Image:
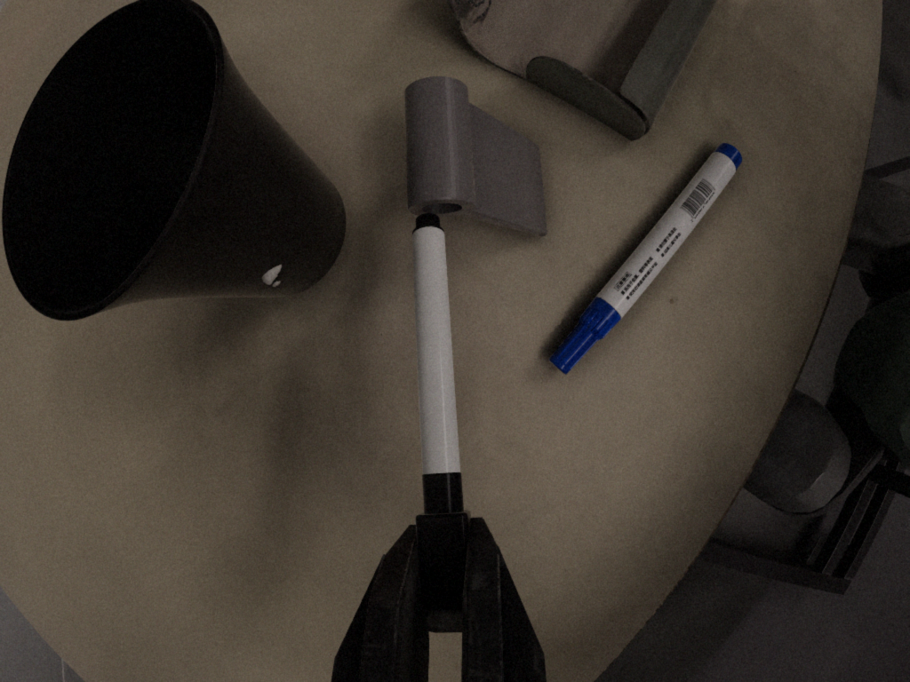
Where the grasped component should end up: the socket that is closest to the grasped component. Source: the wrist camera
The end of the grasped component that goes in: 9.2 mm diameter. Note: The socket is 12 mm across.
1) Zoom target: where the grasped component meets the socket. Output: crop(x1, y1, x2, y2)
crop(330, 170, 470, 310)
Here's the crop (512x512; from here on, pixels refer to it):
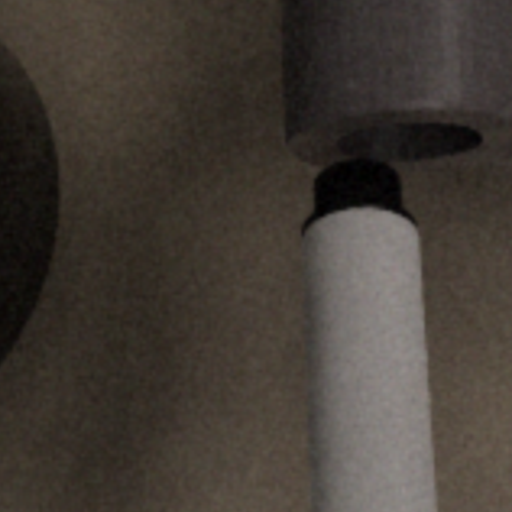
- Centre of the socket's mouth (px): (409, 142)
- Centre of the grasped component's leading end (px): (357, 181)
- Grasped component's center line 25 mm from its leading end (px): (370, 465)
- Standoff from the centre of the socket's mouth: 3.4 mm
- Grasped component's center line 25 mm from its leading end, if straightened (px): (372, 490)
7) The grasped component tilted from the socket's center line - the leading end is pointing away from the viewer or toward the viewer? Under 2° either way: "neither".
Away
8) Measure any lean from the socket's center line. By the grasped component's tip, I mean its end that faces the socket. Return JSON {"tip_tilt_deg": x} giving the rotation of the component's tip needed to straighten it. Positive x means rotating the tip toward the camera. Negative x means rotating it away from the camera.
{"tip_tilt_deg": 20}
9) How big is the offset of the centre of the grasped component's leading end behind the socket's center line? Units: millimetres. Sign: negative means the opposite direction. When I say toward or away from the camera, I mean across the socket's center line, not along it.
-1.1
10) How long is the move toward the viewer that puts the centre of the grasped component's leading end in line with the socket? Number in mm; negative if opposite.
-1.1
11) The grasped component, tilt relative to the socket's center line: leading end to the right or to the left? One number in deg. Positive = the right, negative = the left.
0
